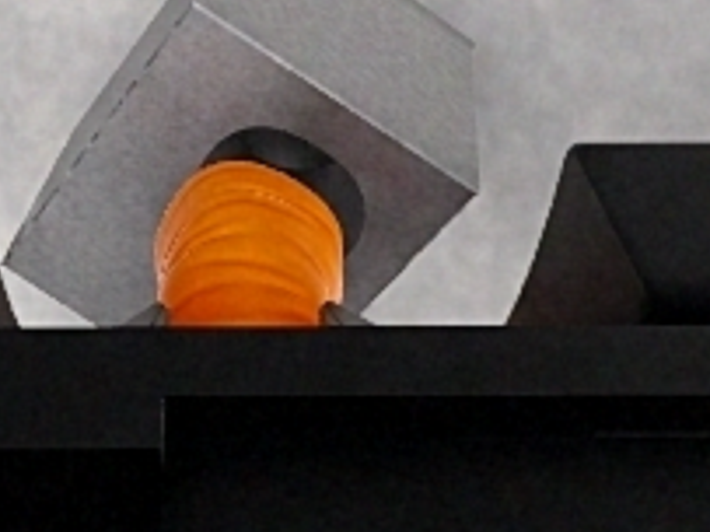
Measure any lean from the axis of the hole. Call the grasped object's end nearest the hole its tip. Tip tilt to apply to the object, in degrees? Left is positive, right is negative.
-8°

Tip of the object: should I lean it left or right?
Right.

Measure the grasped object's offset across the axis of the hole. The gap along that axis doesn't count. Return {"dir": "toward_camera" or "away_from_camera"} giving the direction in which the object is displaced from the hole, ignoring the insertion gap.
{"dir": "toward_camera"}

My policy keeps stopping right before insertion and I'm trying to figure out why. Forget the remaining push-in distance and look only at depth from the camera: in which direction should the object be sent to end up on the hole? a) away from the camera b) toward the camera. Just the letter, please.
a

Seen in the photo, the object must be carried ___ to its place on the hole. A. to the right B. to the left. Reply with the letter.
A

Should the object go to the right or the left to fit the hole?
It should go to the right.

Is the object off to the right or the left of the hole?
It's off to the left.

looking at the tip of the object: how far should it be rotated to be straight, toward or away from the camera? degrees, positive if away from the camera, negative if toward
-8°

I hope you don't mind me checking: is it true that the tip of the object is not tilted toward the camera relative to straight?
Yes

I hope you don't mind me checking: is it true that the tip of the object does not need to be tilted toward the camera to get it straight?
No
